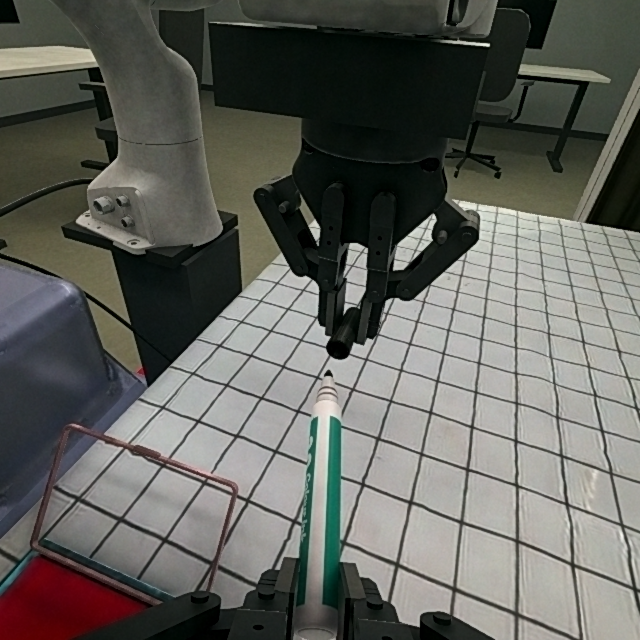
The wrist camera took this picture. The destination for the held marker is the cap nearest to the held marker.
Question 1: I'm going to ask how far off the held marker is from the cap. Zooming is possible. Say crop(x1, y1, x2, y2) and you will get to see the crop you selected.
crop(280, 330, 380, 430)
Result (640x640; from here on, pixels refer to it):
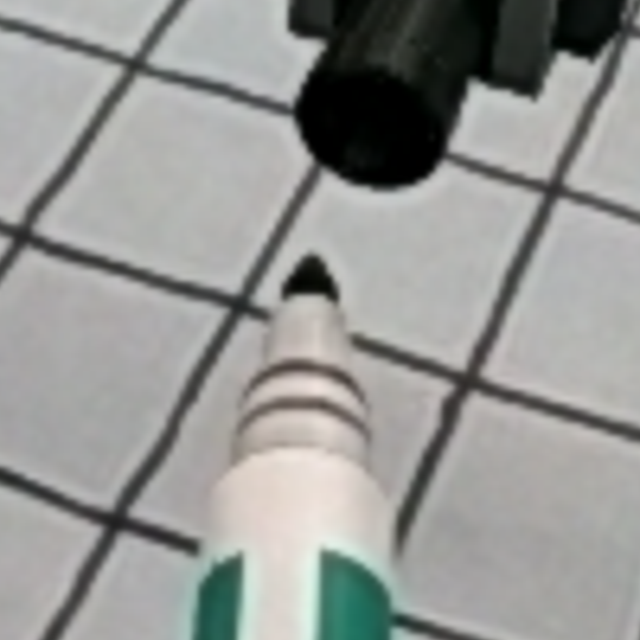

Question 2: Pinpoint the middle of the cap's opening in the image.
(368, 130)

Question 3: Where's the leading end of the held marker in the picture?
(311, 258)

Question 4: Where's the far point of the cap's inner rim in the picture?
(347, 172)

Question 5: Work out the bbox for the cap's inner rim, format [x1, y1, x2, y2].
[307, 79, 429, 180]

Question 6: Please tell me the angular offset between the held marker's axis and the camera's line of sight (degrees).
44°

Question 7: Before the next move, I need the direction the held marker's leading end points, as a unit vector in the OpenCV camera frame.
[0.05, -0.61, 0.79]

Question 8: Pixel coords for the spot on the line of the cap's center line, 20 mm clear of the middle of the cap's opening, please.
(307, 256)

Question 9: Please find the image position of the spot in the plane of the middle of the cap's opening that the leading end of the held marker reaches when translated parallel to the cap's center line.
(379, 116)

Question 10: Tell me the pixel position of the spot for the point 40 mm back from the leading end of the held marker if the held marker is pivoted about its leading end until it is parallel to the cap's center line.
(163, 567)

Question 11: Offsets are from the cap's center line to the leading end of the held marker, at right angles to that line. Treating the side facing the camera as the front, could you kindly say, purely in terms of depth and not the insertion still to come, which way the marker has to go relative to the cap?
Toward the back

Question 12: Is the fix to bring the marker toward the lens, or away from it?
Away from the lens, 2 mm.

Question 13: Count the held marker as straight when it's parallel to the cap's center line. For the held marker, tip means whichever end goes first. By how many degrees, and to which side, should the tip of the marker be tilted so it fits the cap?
16° to the right

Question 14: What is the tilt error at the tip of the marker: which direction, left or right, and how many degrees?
Left, 16°

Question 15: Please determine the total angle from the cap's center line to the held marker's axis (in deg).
16°
